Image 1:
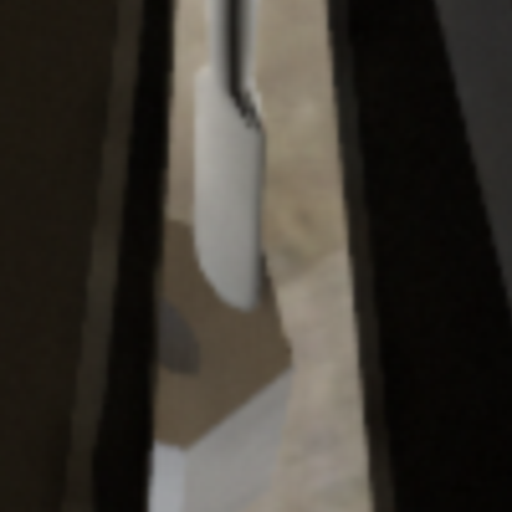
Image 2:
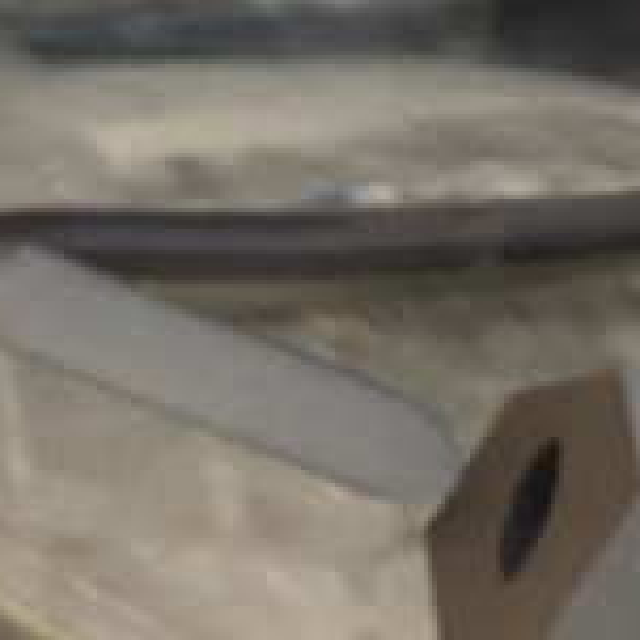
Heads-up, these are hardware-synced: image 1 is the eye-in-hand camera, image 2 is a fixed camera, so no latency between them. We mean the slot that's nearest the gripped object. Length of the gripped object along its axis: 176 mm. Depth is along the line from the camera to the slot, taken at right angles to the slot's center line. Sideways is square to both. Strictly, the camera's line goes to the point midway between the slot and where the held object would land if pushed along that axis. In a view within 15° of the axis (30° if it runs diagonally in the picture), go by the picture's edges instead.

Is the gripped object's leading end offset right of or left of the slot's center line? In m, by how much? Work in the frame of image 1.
Right, 0.0044 m
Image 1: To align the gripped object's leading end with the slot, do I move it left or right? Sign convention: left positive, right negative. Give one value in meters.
0.0044
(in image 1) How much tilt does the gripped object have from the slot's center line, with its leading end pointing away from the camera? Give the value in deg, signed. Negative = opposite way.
-7.7
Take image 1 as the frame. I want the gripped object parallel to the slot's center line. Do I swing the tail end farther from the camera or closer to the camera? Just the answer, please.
Closer
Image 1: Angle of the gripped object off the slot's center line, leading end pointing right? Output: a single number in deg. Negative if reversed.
1.4
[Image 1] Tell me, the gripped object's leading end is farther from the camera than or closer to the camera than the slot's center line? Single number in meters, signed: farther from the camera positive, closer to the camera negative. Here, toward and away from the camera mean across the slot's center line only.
0.0018
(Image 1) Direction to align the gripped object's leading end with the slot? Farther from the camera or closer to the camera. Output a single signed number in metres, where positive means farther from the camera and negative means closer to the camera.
-0.0018
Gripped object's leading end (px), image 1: [225, 296]
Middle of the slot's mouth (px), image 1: [155, 326]
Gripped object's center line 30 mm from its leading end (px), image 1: [230, 92]
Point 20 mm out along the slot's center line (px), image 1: [158, 240]
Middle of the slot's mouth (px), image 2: [529, 509]
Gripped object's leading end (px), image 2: [458, 472]
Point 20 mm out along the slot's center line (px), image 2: [254, 344]
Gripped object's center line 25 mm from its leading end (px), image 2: [74, 318]
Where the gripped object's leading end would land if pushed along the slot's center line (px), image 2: [487, 489]
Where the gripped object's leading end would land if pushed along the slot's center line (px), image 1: [224, 305]
